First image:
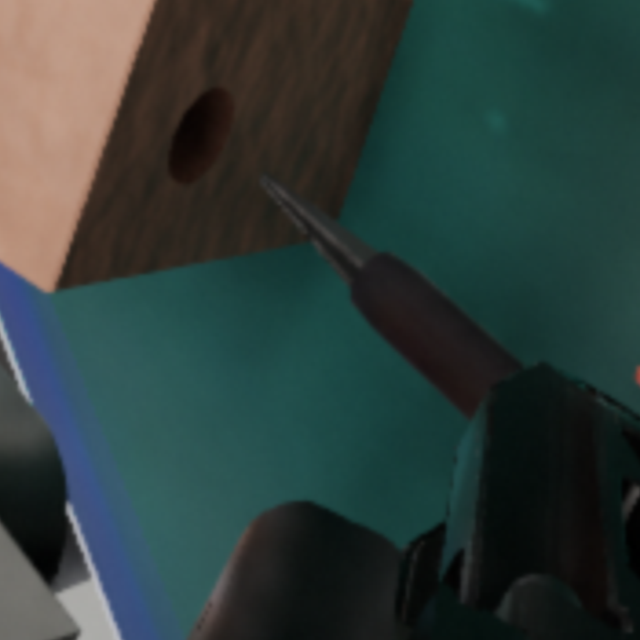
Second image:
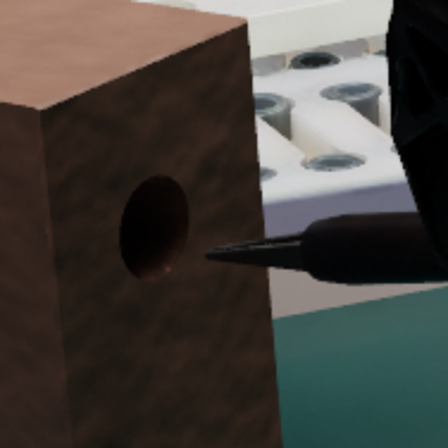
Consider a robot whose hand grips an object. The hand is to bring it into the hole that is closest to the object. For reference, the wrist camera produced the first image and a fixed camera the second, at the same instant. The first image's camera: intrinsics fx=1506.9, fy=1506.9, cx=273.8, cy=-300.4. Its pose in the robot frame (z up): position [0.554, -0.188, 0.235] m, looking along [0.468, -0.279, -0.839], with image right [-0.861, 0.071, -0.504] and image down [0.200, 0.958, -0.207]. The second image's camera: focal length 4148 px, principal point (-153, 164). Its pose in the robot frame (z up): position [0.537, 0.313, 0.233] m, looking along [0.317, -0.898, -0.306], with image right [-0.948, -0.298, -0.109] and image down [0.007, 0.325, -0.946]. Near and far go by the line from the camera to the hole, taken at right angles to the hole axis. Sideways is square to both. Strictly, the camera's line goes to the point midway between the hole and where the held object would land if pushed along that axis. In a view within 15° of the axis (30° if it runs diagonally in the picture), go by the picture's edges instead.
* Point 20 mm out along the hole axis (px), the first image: (319, 199)
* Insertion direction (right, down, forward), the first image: [-0.80, -0.26, 0.54]
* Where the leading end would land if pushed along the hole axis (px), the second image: (149, 242)
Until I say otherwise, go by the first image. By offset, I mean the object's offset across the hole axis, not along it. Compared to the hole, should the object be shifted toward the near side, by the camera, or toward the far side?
Toward the near side, 2 mm.
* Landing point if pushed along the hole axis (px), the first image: (204, 144)
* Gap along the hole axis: 0.010 m
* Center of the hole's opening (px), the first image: (201, 135)
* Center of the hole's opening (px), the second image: (154, 228)
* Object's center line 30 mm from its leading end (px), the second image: (361, 248)
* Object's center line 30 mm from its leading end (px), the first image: (412, 314)
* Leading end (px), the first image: (262, 176)
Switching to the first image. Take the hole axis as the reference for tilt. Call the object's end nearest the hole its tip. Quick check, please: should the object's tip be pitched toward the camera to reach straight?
Yes
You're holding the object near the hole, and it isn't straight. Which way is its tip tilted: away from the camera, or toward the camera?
away
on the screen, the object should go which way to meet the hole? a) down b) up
b
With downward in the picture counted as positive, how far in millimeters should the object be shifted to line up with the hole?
-1 mm
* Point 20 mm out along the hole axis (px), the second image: (272, 251)
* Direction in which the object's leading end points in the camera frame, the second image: [-0.56, 0.04, 0.83]
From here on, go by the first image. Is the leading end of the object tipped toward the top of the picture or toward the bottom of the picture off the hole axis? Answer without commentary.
Up
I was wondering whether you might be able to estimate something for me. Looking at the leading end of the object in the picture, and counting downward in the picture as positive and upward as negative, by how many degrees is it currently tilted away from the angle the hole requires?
-11°
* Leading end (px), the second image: (208, 254)
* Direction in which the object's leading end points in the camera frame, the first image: [-0.61, -0.33, 0.72]
